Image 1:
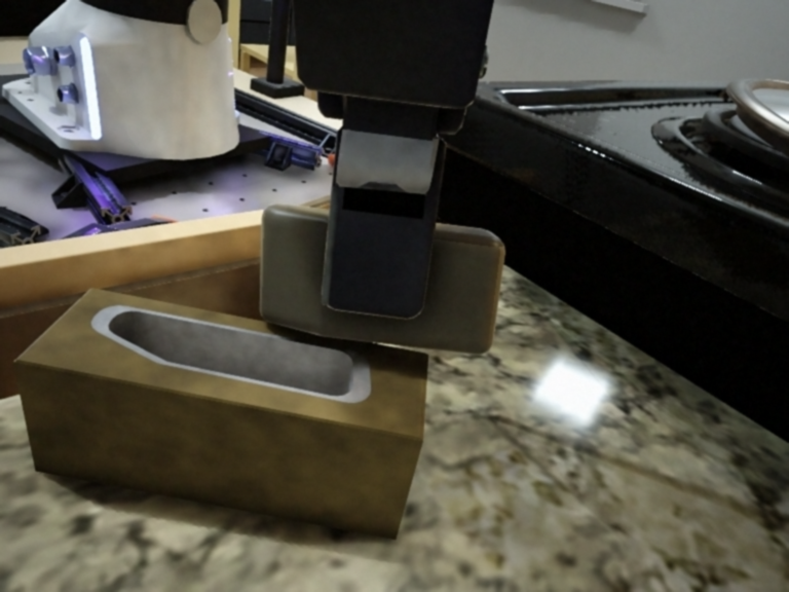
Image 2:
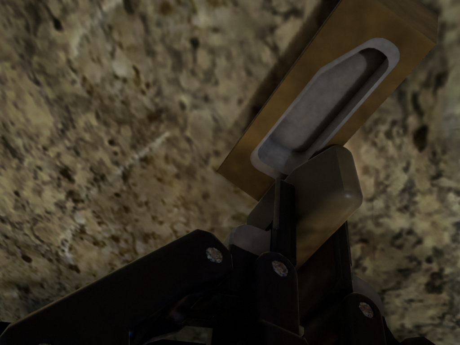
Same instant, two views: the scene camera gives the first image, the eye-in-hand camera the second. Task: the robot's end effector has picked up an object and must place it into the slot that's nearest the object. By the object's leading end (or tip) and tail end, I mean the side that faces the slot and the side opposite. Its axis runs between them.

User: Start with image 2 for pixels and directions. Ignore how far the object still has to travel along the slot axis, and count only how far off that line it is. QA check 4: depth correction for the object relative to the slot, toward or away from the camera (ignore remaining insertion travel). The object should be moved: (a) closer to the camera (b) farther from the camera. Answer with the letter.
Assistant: a
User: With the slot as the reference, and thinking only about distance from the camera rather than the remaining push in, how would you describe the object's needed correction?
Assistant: Closer to the camera
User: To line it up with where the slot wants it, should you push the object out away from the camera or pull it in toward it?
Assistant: Pull in
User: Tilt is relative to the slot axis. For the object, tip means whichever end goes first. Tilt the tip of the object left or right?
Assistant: Right
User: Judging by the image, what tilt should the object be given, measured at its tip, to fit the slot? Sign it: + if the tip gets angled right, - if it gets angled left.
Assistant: 15°
